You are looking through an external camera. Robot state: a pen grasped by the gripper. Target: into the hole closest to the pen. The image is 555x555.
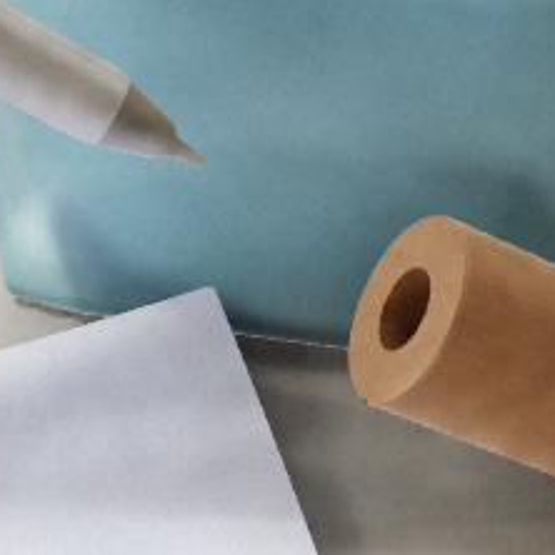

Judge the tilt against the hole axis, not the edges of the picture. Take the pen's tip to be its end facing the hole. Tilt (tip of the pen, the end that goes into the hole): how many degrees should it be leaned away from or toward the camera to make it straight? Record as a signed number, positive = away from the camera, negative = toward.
8°
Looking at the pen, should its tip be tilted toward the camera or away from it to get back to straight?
away
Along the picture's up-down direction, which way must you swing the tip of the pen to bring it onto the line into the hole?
Upward
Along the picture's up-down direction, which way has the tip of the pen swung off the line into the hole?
Downward
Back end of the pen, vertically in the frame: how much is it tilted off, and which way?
6°, up
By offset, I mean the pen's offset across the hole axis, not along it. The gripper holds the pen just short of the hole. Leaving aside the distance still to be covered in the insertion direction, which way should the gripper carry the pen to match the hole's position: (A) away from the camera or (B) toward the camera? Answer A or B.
A
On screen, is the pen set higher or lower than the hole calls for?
higher
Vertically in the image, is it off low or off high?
High
